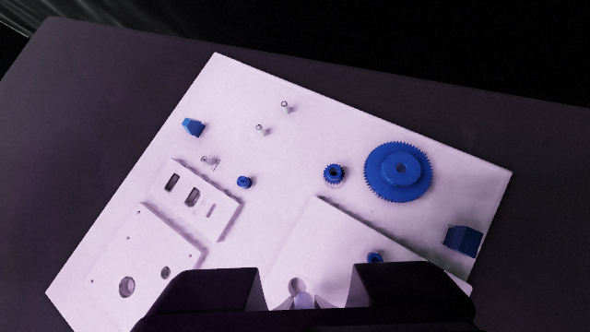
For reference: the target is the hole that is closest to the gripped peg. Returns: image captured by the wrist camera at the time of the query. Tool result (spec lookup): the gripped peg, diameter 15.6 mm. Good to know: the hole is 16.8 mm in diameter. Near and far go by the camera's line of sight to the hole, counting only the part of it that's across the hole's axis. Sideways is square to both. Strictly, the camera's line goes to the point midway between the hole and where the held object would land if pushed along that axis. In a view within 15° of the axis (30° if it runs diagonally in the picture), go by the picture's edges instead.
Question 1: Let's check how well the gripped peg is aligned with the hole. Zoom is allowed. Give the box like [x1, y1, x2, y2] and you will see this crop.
[260, 232, 360, 332]
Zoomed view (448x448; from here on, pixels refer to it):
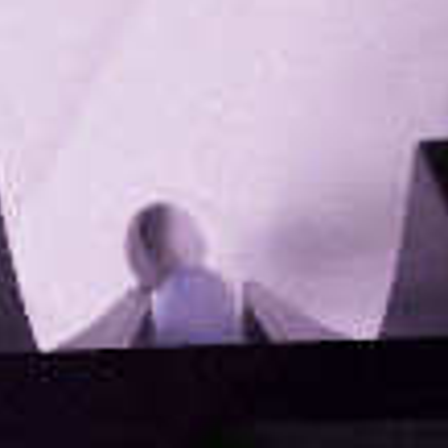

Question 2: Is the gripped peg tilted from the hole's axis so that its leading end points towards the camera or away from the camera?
away

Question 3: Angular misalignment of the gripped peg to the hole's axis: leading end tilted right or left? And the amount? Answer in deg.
5 degrees left
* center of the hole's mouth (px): (165, 247)
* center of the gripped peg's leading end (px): (196, 317)
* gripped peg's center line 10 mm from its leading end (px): (197, 334)
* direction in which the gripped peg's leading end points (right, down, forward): [0.03, 0.38, 0.92]
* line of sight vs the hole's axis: 20 degrees
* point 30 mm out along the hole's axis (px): (135, 310)
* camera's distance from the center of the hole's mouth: 21.1 cm
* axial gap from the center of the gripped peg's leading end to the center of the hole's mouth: 24.2 mm
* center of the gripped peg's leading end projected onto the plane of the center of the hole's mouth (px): (213, 265)
